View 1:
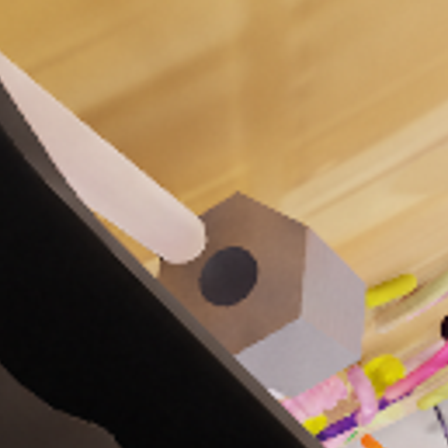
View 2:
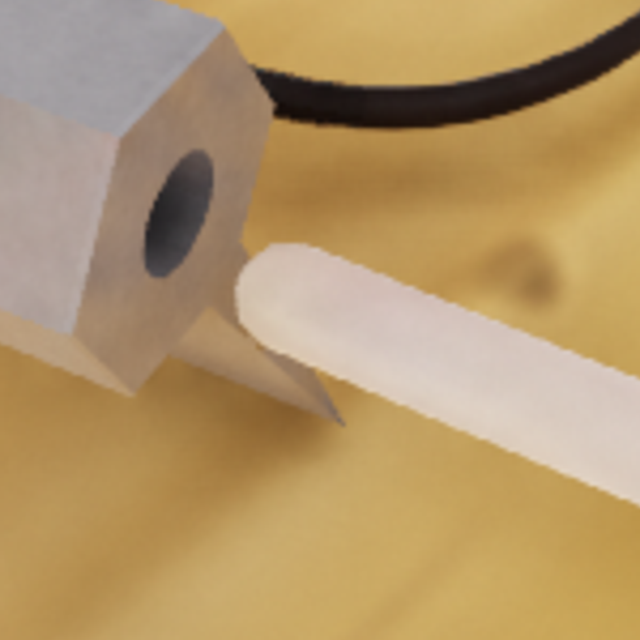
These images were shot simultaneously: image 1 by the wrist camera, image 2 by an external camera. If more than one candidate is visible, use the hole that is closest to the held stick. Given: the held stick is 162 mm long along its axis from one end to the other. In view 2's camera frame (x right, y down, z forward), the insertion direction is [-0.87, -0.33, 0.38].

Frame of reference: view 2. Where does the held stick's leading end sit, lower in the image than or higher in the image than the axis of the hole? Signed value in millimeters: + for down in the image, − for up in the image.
2.5
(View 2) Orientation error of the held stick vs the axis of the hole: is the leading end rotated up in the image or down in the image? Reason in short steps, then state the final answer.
Leading end at (245, 278)
20 mm back along its center line: (498, 386)
If it were straight, that would be at (500, 376)
The difference has a component of 9.8 px down in the image
At about 14.66 px/mm, that's 9.8 / 14.66 = 0.7 mm
Its back end leans asin(0.7 / 20) = 2° that way, so its leading end points up in the image
Final answer: Up
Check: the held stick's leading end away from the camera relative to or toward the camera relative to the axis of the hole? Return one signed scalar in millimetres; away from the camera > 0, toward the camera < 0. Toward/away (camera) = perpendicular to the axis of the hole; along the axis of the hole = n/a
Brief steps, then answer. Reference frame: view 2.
View 2: leading end at (245, 278), hole at (179, 214)
View 1: leading end at (189, 245), hole at (228, 276)
Let g be the gap along the axis, d the offset away from view 2's camera, and s the offset downward in view 2
s ≈ 2.5 mm
In view 2 it looks 6.0 mm out along the axis: 0.92 g + 0.4 d = 6.0
In view 1 it looks 7.7 mm out along the axis: 0.43 g + 0.86 d + 0.26 s = 7.7
Solving: g = 3.8 mm, d = 6.3 mm
Final answer: 6.3
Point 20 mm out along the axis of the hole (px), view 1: (176, 240)
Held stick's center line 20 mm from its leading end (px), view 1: (131, 199)
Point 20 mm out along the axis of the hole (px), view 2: (437, 312)
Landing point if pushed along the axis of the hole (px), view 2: (198, 260)
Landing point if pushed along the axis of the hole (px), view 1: (199, 251)
